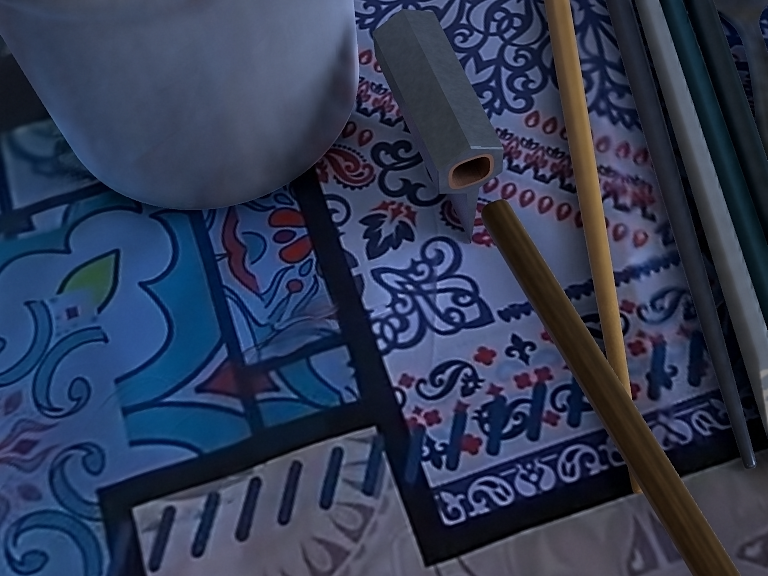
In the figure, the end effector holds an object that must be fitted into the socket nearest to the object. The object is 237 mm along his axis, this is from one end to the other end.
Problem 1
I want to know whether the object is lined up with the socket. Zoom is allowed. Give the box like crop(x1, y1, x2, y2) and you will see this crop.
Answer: crop(360, 70, 580, 290)
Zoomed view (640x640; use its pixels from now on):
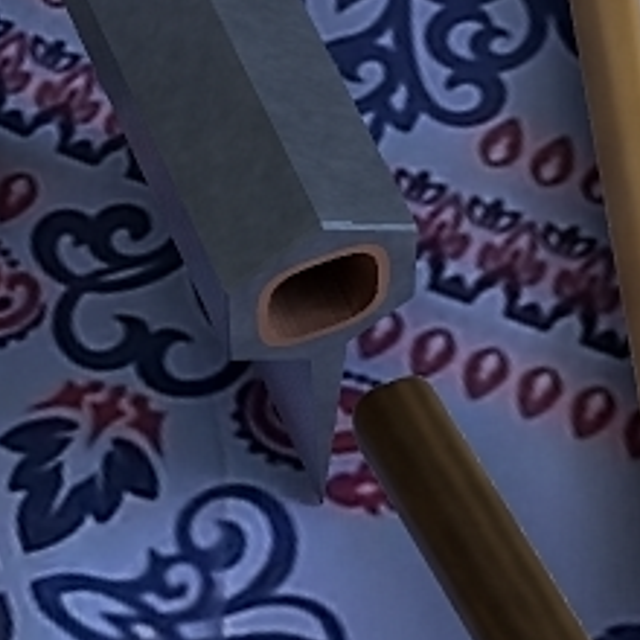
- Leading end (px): (388, 406)
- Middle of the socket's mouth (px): (323, 296)
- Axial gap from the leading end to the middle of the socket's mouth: 9.4 mm
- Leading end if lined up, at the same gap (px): (367, 387)
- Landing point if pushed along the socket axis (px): (344, 316)

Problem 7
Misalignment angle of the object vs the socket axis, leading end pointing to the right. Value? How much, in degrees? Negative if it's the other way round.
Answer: -4

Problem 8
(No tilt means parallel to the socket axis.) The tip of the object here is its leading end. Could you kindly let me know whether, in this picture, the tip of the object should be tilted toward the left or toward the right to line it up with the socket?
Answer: The tip should be tilted toward the right.

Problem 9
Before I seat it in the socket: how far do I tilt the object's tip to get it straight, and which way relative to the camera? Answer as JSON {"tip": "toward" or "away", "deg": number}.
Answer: {"tip": "toward", "deg": 10}

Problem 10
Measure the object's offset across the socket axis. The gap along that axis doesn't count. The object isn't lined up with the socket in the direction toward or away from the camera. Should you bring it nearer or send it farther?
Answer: Nearer

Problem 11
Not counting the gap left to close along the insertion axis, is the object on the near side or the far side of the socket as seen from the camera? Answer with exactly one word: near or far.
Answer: far
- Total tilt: 11 degrees
